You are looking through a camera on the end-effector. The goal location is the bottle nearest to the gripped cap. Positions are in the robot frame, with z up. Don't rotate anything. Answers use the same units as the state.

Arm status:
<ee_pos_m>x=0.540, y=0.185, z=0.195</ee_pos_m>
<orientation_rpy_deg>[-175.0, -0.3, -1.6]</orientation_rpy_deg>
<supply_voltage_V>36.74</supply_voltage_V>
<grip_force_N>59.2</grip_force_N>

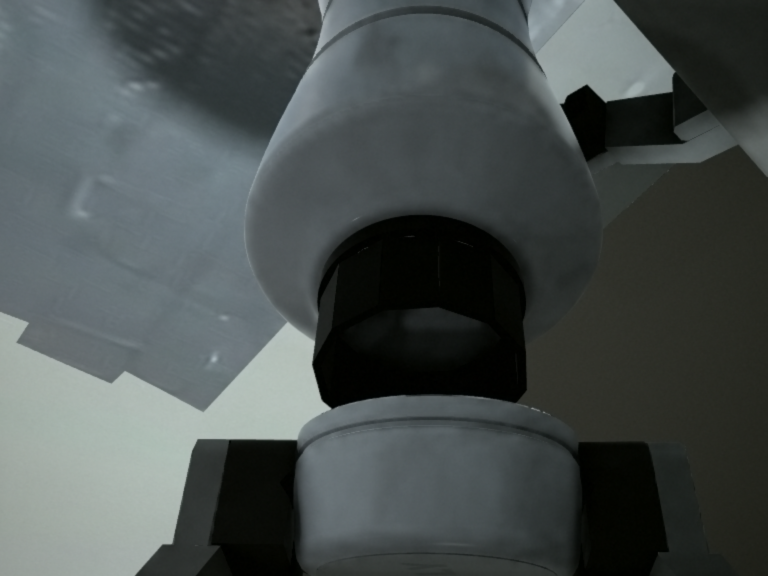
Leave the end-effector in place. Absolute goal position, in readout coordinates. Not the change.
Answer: x=0.540, y=0.185, z=0.195
